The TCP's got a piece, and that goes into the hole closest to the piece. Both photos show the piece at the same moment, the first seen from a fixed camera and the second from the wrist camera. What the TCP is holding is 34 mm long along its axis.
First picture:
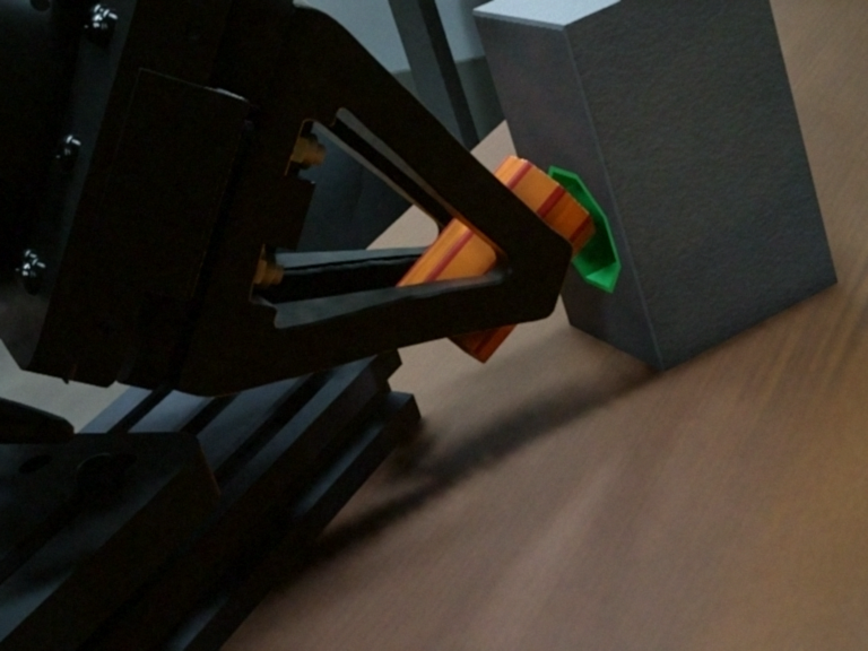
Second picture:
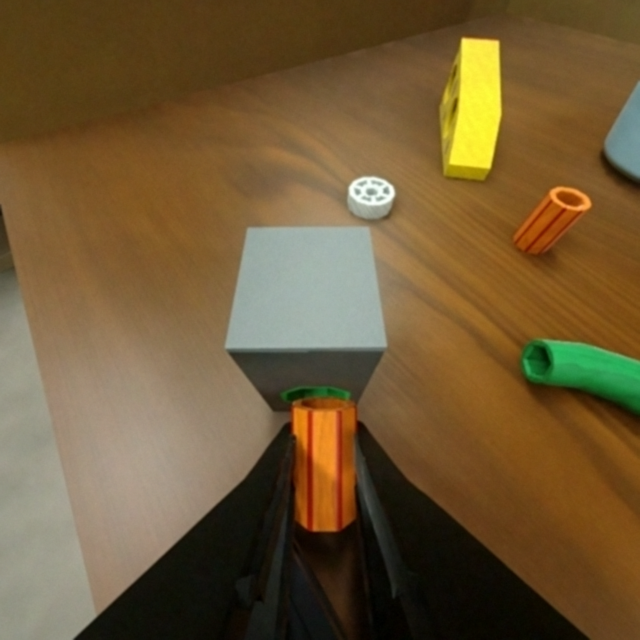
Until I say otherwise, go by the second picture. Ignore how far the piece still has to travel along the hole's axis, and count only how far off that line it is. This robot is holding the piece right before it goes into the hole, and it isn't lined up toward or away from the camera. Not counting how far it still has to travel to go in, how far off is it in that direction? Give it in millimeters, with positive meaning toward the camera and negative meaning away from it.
+10.7 mm
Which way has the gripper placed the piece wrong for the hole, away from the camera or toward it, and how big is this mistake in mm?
Toward the camera, 10.7 mm.
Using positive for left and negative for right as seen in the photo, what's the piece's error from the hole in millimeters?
-3.1 mm
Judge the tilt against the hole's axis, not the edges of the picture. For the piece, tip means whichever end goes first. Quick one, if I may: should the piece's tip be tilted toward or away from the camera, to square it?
Away
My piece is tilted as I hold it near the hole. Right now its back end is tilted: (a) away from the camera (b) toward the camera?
a
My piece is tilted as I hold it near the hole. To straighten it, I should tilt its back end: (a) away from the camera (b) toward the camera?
b
